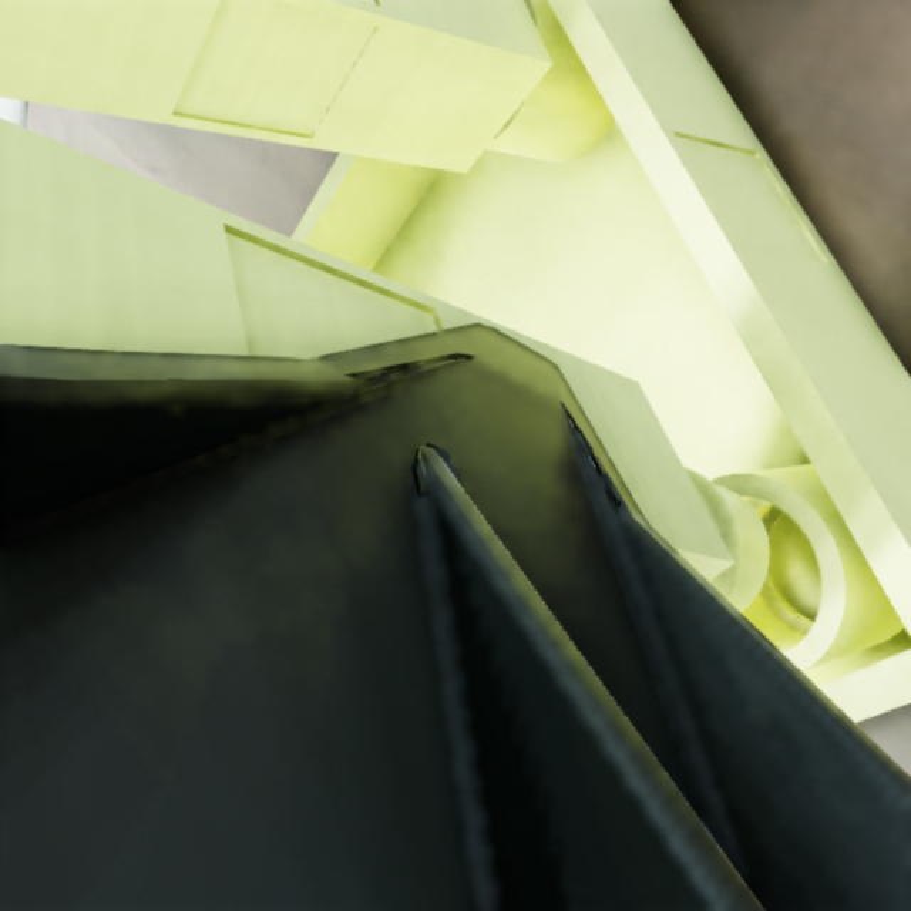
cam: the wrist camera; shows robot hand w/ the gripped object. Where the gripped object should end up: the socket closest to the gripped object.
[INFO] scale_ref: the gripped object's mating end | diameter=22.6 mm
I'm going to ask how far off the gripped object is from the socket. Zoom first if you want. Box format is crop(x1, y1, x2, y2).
crop(500, 330, 900, 730)
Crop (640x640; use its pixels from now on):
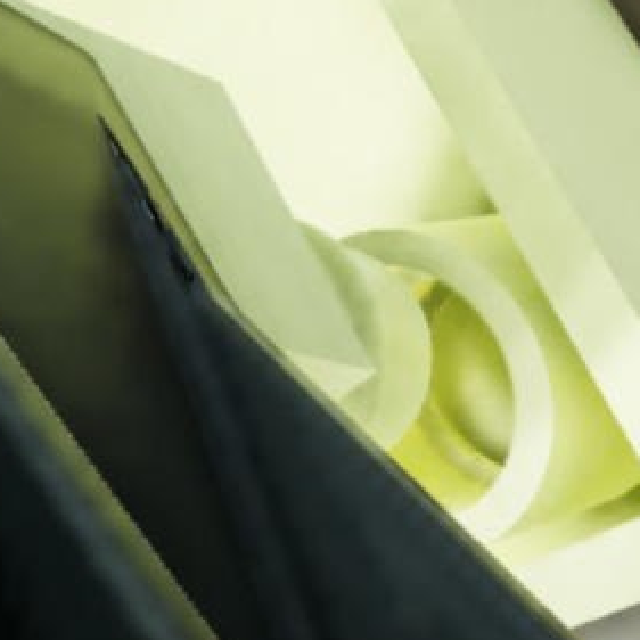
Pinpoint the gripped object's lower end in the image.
(339, 362)
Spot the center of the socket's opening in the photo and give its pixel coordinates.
(395, 393)
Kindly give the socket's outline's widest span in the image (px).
264
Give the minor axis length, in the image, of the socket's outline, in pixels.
214
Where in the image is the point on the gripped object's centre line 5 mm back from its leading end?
(308, 354)
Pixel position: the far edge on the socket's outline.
(296, 415)
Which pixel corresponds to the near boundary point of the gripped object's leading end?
(437, 341)
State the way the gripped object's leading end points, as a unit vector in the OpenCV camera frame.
[0.76, 0.21, 0.62]
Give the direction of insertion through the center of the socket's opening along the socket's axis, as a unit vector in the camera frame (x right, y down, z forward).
[0.79, -0.06, 0.62]
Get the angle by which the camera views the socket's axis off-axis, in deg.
36
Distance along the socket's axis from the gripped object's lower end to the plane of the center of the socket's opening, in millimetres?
5.4 mm
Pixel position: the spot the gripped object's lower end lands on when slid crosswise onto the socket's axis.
(362, 401)
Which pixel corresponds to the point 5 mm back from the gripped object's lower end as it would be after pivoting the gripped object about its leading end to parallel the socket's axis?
(307, 369)
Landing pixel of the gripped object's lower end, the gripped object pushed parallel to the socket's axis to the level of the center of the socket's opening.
(373, 355)
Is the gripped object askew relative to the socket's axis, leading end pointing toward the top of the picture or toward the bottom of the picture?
Down
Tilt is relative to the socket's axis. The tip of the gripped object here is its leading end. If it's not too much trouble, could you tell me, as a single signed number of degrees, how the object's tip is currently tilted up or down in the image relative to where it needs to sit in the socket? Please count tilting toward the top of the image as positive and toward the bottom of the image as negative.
-15°
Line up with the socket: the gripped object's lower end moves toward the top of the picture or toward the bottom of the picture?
Down
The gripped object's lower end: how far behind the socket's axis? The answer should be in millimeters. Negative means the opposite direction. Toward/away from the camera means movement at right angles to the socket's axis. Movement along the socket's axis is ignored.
+1.3
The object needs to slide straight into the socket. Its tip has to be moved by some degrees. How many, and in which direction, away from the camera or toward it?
6 degrees, toward the camera.
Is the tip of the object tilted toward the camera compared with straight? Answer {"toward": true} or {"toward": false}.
{"toward": false}
